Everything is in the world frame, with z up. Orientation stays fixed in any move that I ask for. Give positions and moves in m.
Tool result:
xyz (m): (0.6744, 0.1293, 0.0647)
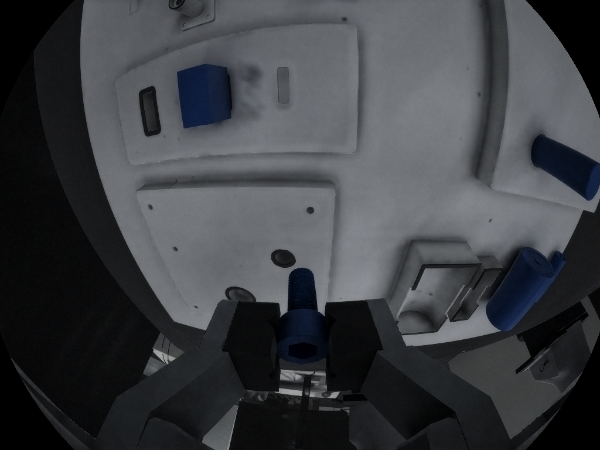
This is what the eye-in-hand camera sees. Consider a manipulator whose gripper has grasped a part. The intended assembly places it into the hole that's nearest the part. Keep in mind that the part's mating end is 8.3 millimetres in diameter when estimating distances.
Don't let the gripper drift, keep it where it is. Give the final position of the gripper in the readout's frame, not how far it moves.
(0.6744, 0.1293, 0.0647)
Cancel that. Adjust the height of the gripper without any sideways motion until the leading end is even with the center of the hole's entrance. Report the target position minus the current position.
(0.0000, 0.0000, -0.0334)
